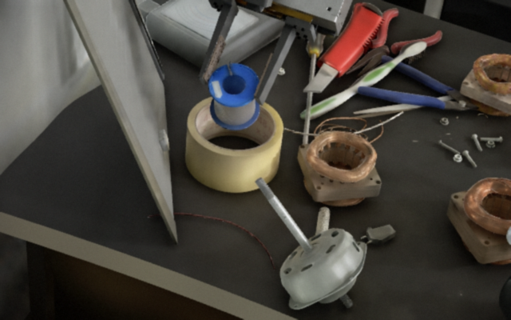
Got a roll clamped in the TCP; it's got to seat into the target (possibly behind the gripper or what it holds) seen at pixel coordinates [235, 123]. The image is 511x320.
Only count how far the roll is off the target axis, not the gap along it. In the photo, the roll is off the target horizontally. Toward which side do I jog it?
The right side

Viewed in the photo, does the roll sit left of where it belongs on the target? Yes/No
Yes

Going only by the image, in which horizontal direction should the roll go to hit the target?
Rightward

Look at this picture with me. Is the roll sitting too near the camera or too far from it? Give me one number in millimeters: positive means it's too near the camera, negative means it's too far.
+4.7 mm

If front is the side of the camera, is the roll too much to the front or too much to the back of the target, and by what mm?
Too much to the front, 4.7 mm.

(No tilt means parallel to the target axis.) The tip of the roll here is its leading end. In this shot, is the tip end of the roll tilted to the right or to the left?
It's tilted to the right.

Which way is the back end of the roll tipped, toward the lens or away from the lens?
Toward the lens

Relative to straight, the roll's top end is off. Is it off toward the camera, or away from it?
toward
